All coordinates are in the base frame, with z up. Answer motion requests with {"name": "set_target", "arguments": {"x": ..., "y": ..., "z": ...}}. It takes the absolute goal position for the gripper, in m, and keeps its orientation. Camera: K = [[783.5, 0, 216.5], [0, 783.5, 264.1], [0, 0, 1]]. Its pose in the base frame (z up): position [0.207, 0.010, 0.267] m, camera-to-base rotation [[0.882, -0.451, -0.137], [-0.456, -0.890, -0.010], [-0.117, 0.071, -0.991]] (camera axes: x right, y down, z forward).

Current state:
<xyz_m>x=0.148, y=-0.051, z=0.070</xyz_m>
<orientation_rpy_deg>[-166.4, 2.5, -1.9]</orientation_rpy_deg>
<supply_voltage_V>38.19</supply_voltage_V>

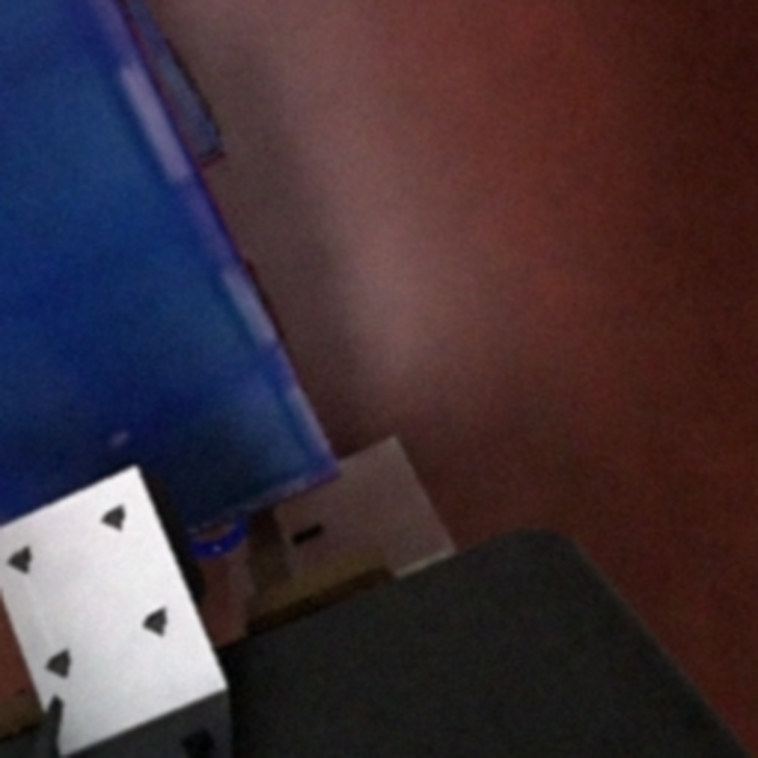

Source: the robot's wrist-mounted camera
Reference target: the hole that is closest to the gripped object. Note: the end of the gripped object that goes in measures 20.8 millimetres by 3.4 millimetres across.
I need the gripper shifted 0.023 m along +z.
{"name": "set_target", "arguments": {"x": 0.148, "y": -0.051, "z": 0.093}}
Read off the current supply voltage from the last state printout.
38.19 V
